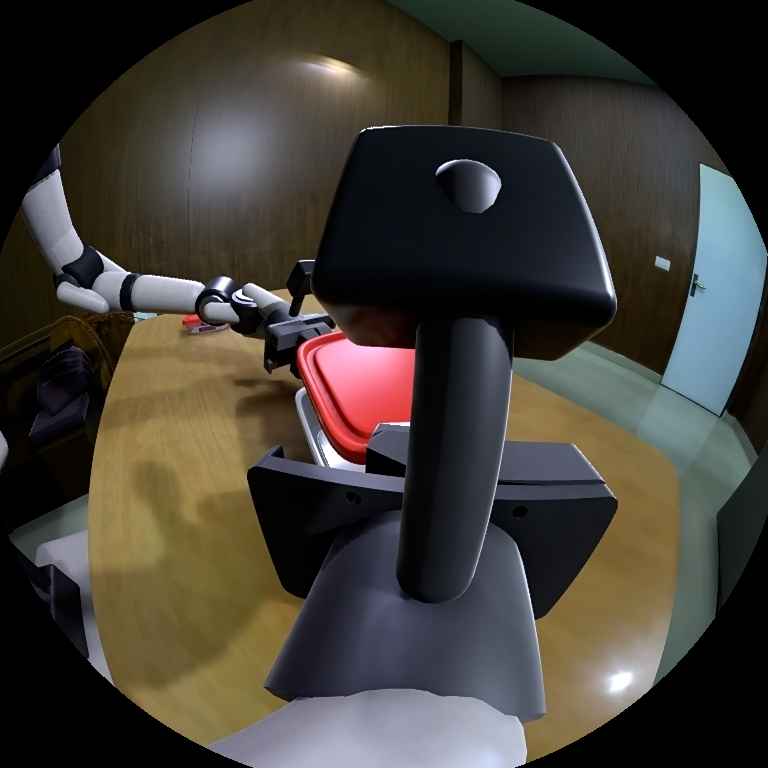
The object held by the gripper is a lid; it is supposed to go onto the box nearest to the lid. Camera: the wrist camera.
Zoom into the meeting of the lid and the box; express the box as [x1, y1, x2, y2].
[160, 230, 510, 580]
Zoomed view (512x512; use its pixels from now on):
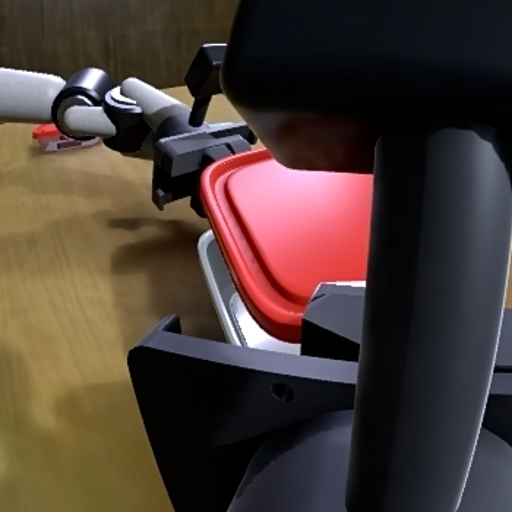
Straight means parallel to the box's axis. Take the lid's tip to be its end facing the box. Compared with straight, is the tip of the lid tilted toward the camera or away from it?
The tip is tilted 8.6° away from the camera.
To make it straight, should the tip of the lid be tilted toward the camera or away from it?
The tip should be tilted 8.6° toward the camera.
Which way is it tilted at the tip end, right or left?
right
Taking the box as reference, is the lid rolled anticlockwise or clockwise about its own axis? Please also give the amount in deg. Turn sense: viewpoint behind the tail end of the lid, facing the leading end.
Anticlockwise, 1.1 deg
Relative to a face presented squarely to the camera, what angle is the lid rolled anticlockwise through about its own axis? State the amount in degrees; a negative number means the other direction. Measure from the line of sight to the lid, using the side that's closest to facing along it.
25.3
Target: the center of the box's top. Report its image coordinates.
[308, 272]
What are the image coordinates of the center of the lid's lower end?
[324, 212]
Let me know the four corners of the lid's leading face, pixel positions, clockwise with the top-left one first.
[190, 175], [351, 136], [503, 264], [270, 364]
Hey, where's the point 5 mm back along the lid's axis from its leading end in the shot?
[324, 205]
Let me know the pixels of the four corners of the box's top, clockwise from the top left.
[190, 228], [340, 204], [465, 324], [250, 397]
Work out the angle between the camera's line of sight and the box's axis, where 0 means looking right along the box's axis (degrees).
53.9 deg
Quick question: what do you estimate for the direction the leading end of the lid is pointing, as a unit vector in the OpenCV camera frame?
[0.01, 0.79, 0.61]
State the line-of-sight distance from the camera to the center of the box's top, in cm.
24.4 cm
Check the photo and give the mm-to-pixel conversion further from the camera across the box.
1.0
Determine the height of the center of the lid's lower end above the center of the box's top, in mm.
40 mm
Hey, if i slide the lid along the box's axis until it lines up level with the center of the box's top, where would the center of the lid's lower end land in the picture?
[320, 272]
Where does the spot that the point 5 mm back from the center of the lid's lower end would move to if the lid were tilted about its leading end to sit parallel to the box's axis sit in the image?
[324, 204]
